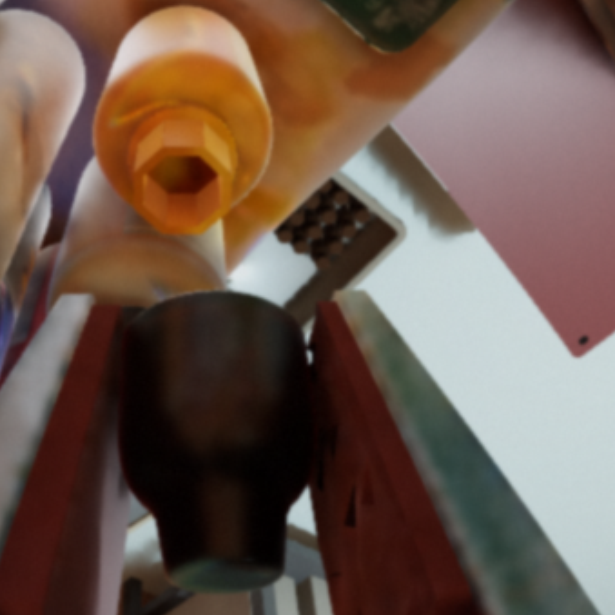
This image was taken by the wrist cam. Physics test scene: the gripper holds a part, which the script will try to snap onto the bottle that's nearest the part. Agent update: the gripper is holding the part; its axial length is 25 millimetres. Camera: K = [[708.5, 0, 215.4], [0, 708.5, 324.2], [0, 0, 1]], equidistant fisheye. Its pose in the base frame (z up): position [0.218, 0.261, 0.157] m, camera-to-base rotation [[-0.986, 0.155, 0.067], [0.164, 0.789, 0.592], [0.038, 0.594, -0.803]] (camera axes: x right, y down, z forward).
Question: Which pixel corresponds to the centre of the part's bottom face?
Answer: (213, 348)

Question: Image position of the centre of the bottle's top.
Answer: (182, 191)

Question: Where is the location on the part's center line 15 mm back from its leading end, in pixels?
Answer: (218, 479)

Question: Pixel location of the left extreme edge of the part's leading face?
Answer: (120, 350)

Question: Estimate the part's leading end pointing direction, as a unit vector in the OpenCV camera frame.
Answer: [-0.03, -0.79, 0.62]

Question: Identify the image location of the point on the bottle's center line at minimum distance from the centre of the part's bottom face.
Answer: (181, 338)

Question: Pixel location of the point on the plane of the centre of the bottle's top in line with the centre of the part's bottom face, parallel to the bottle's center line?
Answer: (204, 200)

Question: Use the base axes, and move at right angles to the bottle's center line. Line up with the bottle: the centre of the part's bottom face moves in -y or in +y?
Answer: -y

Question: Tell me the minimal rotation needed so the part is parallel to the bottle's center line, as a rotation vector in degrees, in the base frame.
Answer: [15, -3, 0]

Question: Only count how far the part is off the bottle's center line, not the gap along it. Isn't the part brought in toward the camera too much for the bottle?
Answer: No

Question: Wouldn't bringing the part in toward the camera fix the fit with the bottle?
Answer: Yes

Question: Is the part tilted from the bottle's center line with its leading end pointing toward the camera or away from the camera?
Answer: toward

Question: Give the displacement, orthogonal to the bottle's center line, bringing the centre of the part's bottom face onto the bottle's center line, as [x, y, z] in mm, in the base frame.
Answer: [2.9, -1.9, 0.0]

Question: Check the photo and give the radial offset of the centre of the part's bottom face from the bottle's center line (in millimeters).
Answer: 3.5
